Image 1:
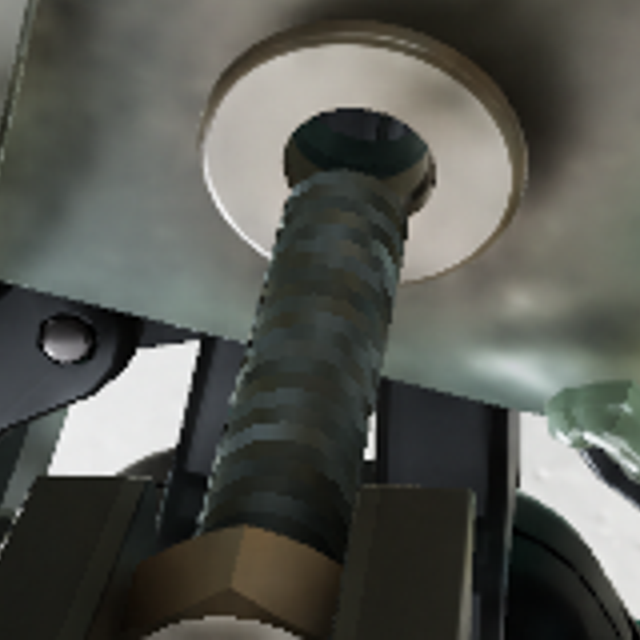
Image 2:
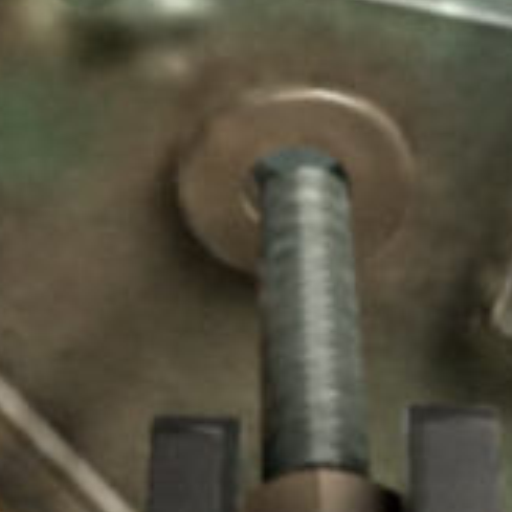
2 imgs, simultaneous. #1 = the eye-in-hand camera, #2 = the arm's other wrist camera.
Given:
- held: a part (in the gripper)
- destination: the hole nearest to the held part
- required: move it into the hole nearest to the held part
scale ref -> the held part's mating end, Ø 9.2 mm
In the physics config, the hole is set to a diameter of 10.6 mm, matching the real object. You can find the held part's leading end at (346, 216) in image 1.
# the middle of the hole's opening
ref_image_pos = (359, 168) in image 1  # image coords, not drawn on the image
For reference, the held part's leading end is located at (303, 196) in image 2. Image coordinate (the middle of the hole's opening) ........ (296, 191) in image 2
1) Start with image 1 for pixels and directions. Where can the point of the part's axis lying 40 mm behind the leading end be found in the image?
(251, 628)
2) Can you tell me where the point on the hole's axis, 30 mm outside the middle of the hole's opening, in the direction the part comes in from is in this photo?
(287, 480)
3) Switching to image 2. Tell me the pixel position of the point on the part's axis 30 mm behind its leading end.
(313, 430)
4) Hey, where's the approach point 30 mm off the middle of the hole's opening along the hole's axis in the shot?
(313, 396)
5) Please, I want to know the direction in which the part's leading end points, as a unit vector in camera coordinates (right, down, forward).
[-0.05, -0.68, 0.73]
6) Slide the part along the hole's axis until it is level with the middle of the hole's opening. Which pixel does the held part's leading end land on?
(301, 177)
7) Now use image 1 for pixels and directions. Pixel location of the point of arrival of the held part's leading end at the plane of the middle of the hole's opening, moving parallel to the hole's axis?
(353, 187)
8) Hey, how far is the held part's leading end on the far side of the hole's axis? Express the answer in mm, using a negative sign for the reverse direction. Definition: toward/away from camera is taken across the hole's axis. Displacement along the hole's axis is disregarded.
1.8
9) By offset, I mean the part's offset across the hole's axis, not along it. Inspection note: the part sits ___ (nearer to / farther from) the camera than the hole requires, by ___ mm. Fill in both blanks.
Farther from, 1.8 mm
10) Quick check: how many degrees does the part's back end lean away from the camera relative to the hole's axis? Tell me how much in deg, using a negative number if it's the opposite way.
-5
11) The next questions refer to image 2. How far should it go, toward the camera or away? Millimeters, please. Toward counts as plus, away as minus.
-1.7 mm
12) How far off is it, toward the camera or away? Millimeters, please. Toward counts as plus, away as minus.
+1.7 mm
